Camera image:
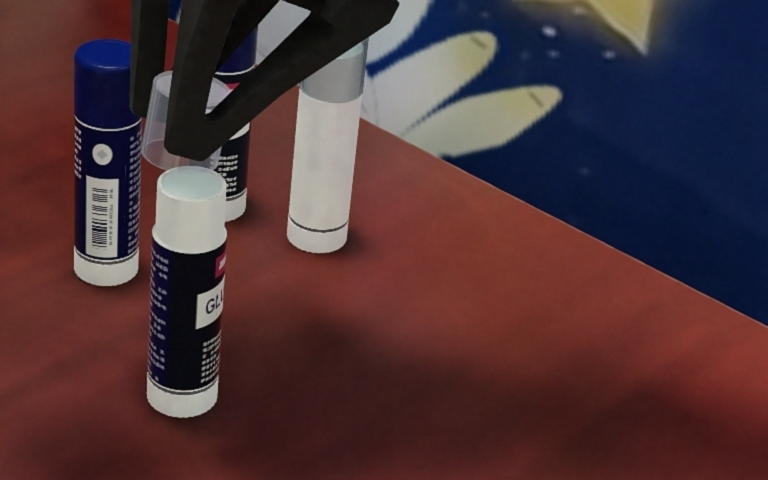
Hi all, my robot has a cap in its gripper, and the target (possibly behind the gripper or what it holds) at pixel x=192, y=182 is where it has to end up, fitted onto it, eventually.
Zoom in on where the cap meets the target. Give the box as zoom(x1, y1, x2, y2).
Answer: zoom(100, 80, 280, 260)
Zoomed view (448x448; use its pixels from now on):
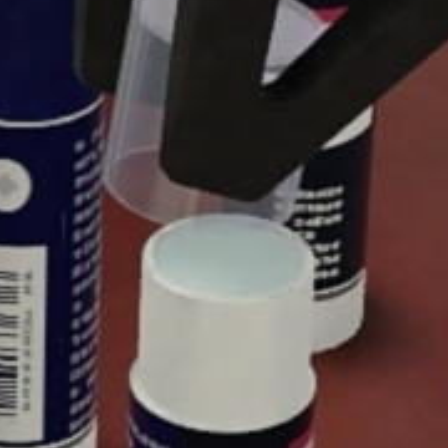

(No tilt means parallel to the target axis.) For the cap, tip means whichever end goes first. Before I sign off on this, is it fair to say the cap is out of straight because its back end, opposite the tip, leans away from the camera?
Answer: Yes

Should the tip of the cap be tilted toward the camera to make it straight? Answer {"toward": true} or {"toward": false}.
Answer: {"toward": false}

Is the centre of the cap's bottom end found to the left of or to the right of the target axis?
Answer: left

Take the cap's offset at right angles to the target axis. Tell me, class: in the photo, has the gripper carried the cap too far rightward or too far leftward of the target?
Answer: It has carried it too far leftward.

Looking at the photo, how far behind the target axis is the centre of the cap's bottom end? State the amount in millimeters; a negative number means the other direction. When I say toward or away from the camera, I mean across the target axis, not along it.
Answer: -2

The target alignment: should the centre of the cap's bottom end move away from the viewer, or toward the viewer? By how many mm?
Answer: away, 2 mm

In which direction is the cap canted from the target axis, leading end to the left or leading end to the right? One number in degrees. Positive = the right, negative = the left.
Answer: -8

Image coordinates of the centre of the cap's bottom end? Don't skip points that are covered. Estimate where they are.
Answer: (198, 190)

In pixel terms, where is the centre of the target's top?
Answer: (229, 255)

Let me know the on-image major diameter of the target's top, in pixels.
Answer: 172 px

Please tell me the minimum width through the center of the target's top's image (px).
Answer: 88 px

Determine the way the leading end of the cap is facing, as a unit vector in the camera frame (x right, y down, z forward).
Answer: [-0.23, 0.86, 0.45]

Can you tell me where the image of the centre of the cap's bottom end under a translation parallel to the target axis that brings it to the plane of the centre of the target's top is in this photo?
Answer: (195, 260)

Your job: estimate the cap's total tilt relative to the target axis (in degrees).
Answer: 9 degrees
